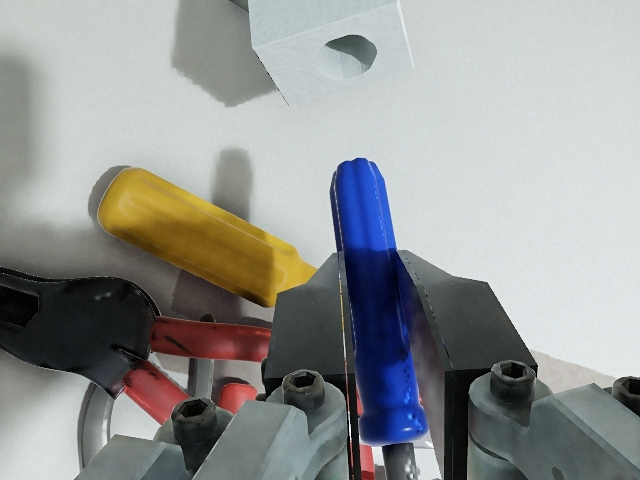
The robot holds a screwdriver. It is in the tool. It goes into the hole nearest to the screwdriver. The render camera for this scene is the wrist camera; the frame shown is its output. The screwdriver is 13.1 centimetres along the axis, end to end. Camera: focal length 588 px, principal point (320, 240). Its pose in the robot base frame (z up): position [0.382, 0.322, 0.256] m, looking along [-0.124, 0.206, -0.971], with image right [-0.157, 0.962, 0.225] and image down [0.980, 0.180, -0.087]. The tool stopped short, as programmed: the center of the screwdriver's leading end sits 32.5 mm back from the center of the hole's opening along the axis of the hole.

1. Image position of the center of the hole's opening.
(345, 58)
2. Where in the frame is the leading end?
(354, 166)
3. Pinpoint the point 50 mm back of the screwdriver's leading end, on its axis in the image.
(384, 361)
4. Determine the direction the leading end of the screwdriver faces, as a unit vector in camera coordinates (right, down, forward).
[-0.11, -0.91, 0.39]
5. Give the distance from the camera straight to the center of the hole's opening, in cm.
16.8 cm
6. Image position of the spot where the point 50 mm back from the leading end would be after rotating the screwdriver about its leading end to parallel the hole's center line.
(384, 360)
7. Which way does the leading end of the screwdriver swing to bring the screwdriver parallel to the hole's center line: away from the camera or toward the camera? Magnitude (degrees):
away, 1°
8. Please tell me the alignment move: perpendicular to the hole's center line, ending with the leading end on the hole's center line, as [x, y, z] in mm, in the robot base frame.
[-1.2, 1.3, 2.6]
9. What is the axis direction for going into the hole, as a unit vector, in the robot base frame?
[-0.92, -0.19, -0.33]
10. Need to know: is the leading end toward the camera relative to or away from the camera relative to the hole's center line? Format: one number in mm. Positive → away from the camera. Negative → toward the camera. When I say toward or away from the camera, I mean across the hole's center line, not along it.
2.1
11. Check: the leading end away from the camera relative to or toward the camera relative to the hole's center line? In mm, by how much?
away, 2.1 mm
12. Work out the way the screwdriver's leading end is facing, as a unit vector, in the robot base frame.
[-0.93, -0.19, -0.32]
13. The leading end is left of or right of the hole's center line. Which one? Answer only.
left
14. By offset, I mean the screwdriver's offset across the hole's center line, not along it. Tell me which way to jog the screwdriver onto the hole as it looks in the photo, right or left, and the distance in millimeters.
Right, 2.4 millimeters
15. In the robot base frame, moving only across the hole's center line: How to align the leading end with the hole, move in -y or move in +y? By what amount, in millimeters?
+y, 1.3 mm
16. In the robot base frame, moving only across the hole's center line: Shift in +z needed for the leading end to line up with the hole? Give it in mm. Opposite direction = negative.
2.6
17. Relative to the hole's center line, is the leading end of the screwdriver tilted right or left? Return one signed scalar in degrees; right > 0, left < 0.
0
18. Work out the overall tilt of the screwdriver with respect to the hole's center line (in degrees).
1°
